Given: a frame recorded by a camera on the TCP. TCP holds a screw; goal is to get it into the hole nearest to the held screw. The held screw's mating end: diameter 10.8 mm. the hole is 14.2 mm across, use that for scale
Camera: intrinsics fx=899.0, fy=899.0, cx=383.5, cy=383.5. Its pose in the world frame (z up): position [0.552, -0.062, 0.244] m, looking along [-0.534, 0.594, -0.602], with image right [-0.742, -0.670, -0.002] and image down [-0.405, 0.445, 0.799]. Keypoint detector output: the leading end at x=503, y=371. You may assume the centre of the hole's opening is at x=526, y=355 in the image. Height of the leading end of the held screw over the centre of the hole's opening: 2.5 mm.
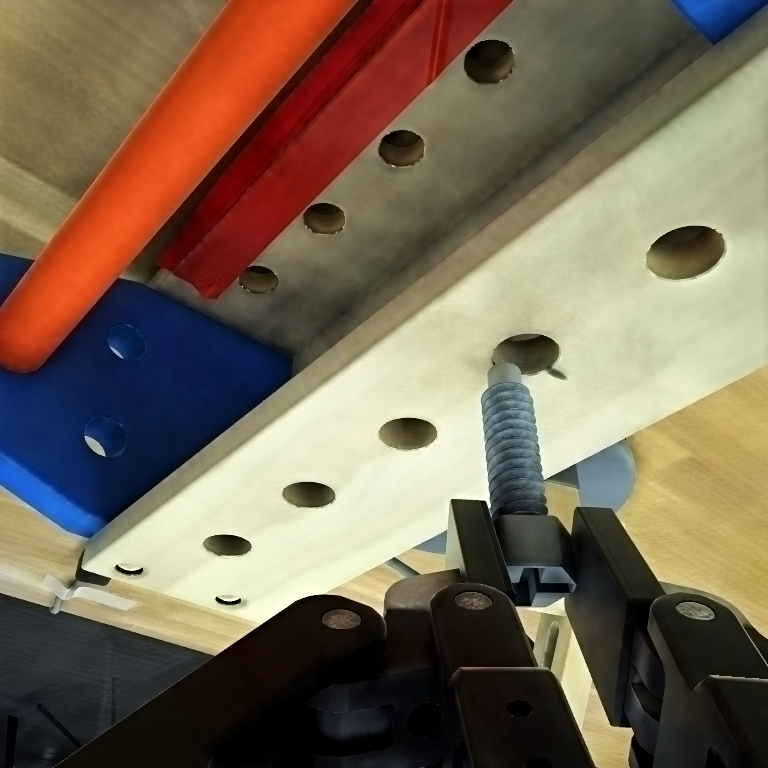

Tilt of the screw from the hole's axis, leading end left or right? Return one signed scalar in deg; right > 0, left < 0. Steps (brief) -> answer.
Leading end at x=503, y=371
50 mm back along its center line: x=526, y=581
If it were straight, that would be at x=524, y=585
The difference has a component of 2.8 px right
At about 5.48 px/mm, that's 2.8 / 5.48 = 0.5 mm
Its tail end leans asin(0.5 / 50) = 1° that way, so its leading end points left
So: -1
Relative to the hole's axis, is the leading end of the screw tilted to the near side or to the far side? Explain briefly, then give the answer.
If it were straight, the screw would be seen about 53° from end-on
It's seen about 51° from end-on
Its tail end leans 53 - 51 = 2° to the near side, so its leading end points to the far side
So: far side
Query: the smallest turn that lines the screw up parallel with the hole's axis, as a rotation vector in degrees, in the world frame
[-2, -1, 0]
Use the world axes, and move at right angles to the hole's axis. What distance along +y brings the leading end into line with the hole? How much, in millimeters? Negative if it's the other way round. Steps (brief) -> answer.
Move right ≈ 5.2 mm, along [-0.61, -0.79, 0.00]
Move to the far side ≈ -1.7 mm, along [-0.79, 0.61, 0.00]
y: 5.2 × -0.79 + -1.7 × 0.61 = -5.1 mm
So: -5.1
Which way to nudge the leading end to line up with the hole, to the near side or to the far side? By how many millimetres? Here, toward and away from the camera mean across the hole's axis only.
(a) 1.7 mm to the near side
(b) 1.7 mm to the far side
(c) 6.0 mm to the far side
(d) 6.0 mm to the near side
a
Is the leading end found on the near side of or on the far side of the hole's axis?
far side
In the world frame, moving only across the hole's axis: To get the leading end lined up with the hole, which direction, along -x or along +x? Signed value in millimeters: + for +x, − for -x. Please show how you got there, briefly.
Move right ≈ 5.2 mm, along [-0.61, -0.79, 0.00]
Move to the far side ≈ -1.7 mm, along [-0.79, 0.61, 0.00]
x: 5.2 × -0.61 + -1.7 × -0.79 = -1.8 mm
So: -1.8
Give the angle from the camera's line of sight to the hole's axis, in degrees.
52
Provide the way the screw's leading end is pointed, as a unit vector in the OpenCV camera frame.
[0.00, -0.78, 0.63]
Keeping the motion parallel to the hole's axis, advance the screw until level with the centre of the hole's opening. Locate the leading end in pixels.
x=502, y=363
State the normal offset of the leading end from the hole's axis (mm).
5.5
